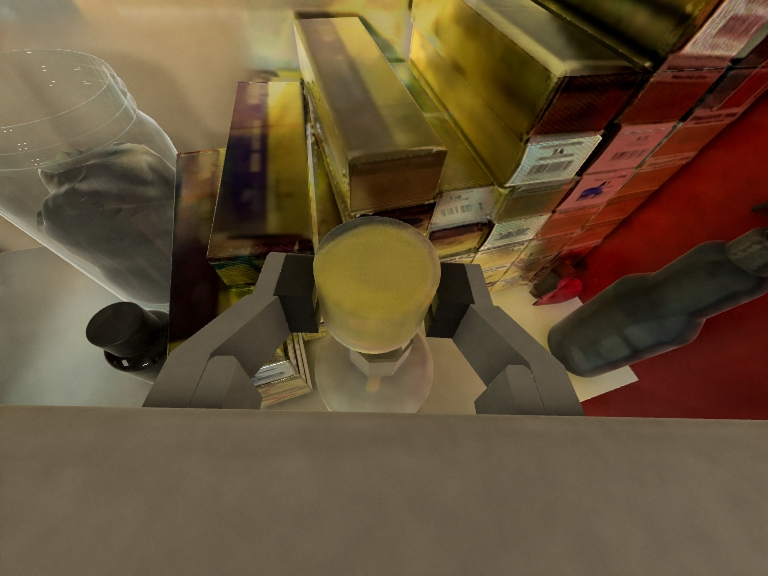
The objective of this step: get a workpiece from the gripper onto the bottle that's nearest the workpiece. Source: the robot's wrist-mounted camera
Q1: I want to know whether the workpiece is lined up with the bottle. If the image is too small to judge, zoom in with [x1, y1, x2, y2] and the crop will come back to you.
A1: [300, 220, 490, 410]
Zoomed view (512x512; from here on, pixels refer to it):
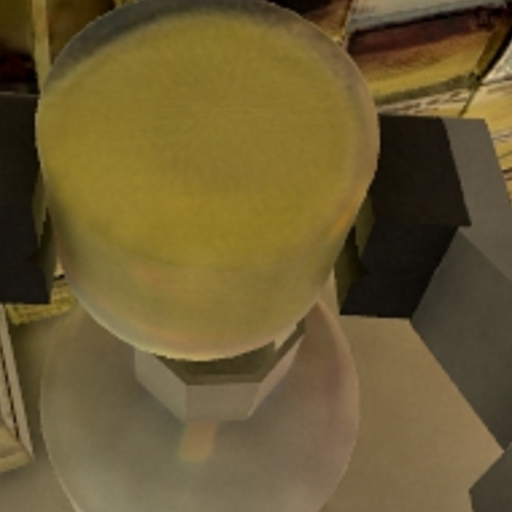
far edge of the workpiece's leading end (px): (214, 122)
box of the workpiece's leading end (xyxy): [58, 121, 331, 364]

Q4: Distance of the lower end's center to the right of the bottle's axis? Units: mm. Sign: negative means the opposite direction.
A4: -4.3

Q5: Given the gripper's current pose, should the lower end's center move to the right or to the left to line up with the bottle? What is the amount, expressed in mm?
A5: 4.3 mm right
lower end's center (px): (197, 231)

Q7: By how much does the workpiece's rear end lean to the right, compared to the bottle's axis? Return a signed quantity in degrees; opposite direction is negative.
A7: 0.1

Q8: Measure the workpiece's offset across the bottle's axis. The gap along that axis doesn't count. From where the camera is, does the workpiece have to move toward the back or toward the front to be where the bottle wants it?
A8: back

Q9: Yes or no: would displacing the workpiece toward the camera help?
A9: No
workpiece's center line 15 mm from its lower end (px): (204, 164)
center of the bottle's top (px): (218, 301)
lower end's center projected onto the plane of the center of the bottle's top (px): (188, 314)
